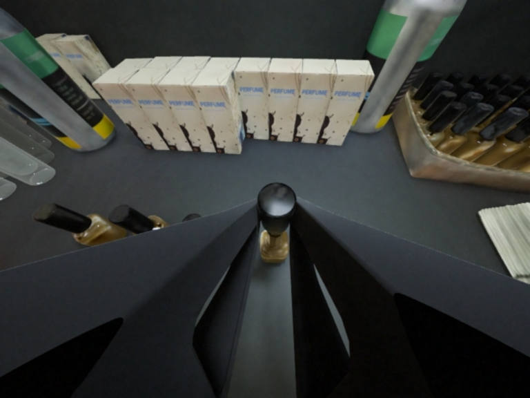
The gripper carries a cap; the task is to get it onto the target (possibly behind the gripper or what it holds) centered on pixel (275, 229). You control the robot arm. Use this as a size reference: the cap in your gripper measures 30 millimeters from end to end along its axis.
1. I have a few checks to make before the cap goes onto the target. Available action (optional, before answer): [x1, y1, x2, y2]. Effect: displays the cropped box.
[210, 150, 330, 270]
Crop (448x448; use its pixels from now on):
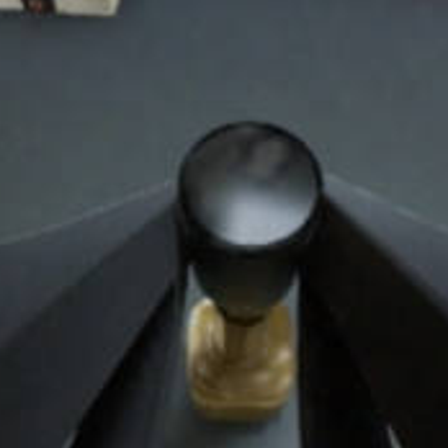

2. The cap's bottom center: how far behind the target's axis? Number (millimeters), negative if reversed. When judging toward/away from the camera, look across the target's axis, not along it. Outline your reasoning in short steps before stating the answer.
Bottom at [244, 262], target at [244, 297]
Gap along the axis ≈ 23.9 mm
Pushed straight on, it lands at [241, 314]
Its miss has a component of 17.0 px toward the viewer
Scale that way ≈ 5.16 px/mm
Offset = 17.0 / 5.16 = 3.3 mm
So: -3.3

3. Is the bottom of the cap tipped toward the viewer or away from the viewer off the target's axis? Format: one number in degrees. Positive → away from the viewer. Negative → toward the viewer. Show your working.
If it were straight, the cap would be seen about 23° from end-on
It's seen about 16° from end-on
Its tail end leans 23 - 16 = 7° toward the viewer, so its bottom points away from the viewer
So: 7
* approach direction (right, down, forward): [0.03, 0.52, 0.86]
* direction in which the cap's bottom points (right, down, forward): [0.04, 0.41, 0.91]
